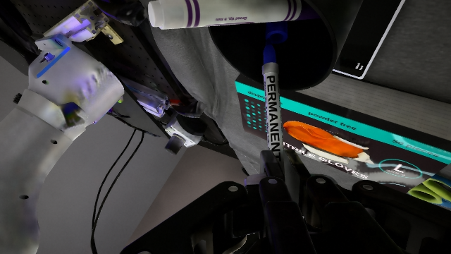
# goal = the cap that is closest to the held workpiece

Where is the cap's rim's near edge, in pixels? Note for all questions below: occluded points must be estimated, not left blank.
(276, 33)

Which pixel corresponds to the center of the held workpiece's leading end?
(268, 38)

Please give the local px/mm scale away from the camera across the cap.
0.8

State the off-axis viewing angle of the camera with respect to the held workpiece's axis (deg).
55

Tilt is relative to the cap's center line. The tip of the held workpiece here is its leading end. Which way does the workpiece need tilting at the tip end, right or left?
Right

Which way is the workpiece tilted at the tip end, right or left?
Left

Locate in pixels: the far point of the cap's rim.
(276, 41)

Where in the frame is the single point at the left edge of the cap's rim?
(269, 37)

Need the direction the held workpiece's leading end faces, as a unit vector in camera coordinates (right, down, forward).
[-0.01, -0.95, 0.31]

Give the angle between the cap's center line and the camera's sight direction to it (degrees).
55

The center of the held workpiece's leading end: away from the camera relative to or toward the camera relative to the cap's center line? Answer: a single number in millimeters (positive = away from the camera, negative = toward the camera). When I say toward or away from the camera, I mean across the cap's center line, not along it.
-1.6

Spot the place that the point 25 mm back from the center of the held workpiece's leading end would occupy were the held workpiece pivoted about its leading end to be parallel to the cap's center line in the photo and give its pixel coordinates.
(267, 69)

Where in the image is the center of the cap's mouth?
(276, 37)

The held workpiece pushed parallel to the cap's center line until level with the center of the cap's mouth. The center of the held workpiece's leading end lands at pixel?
(268, 36)
